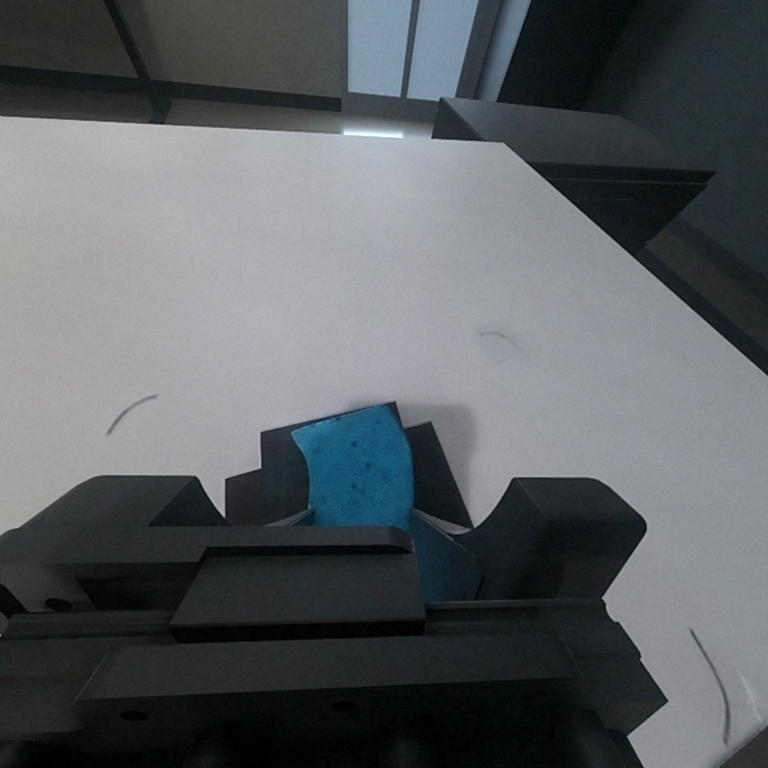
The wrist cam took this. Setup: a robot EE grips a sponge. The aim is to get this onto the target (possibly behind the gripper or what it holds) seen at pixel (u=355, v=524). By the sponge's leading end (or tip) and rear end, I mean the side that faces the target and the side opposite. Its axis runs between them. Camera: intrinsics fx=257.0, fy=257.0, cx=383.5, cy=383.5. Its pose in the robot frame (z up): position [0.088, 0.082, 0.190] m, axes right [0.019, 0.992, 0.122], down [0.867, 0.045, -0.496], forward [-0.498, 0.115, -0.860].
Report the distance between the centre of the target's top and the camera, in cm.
18.8 cm
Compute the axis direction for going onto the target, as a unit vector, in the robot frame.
[0.00, 0.00, -1.00]
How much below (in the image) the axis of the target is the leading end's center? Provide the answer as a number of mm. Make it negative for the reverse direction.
-10.3
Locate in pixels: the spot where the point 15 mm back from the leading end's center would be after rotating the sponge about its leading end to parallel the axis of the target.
[361, 502]
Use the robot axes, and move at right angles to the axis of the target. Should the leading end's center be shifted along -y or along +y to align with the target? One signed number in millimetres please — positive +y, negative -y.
-2.7
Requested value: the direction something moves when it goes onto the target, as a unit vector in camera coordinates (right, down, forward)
[-0.12, 0.50, 0.86]
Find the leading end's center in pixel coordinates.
[360, 505]
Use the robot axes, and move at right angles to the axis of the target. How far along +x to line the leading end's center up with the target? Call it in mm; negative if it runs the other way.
10.3
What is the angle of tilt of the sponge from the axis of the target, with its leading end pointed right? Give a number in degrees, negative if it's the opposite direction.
1
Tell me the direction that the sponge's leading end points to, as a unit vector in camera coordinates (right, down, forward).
[-0.10, 0.51, 0.85]
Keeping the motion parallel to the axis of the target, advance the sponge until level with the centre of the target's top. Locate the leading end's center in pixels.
[360, 506]
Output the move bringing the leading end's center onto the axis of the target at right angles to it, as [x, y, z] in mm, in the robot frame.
[10.3, -2.7, 0.0]
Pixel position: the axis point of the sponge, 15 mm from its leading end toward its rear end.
[361, 502]
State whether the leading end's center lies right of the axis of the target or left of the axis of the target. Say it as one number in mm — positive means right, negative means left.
2.6
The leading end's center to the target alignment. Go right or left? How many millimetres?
Left, 2.6 mm
